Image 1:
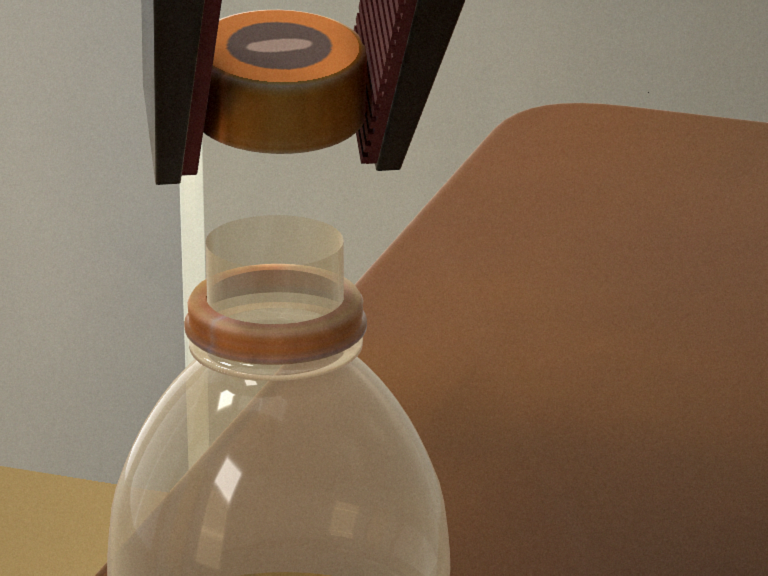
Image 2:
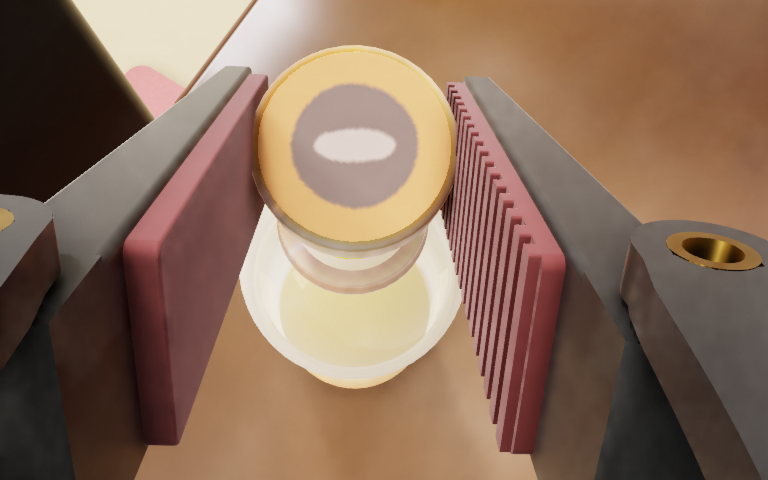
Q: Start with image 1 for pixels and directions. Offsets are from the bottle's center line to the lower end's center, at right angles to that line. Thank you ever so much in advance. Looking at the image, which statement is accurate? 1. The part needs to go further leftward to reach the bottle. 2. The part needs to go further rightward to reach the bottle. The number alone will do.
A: 1
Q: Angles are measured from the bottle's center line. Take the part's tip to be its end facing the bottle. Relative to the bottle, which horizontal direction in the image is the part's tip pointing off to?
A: Left
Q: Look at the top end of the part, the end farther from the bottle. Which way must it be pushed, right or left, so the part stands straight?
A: Left
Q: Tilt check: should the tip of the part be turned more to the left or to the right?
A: right
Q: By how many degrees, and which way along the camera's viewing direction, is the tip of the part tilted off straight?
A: 8° away from the camera
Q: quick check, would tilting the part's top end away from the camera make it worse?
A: no
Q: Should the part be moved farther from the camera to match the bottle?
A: Yes
